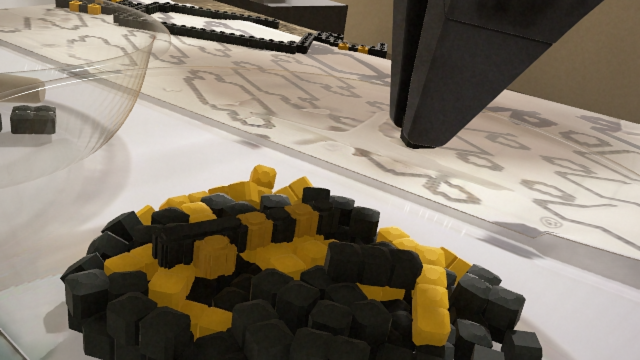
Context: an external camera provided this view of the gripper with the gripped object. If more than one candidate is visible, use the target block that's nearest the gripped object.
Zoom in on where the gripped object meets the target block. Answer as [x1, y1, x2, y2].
[330, 100, 510, 280]
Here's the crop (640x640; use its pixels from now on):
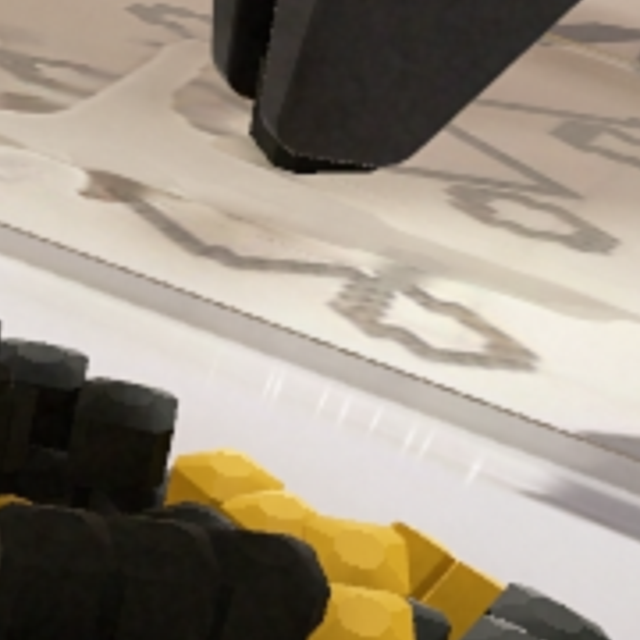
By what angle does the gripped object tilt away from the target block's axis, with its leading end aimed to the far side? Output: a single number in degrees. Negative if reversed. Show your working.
If it were straight, the gripped object would be seen about 71° from end-on
It's seen about 67° from end-on
Its upper end leans 71 - 67 = 4° to the near side, so its leading end points to the far side
So: 4
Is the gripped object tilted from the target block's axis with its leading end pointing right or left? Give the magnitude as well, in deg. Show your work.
Leading end at (314, 149)
10 mm back along its center line: (336, 24)
If it were straight, that would be at (342, 22)
The difference has a component of 5.7 px left
At about 13.9 px/mm, that's 5.7 / 13.9 = 0.4 mm
Its upper end leans asin(0.4 / 10) = 2° that way, so its leading end points right
So: right, 2°
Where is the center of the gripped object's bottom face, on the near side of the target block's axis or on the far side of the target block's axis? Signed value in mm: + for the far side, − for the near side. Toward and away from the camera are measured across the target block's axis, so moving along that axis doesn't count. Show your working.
Leading end at (314, 149), target block at (280, 505)
Gap along the axis ≈ 28.4 mm
Pushed straight on, it lands at (242, 479)
Its miss has a component of 17.0 px to the far side
Scale that way ≈ 5.91 px/mm
Offset = 17.0 / 5.91 = 2.9 mm
So: 2.9
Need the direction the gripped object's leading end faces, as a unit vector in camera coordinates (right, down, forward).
[-0.08, 0.88, 0.46]
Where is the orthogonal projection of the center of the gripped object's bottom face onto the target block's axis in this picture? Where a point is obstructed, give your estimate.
(356, 171)
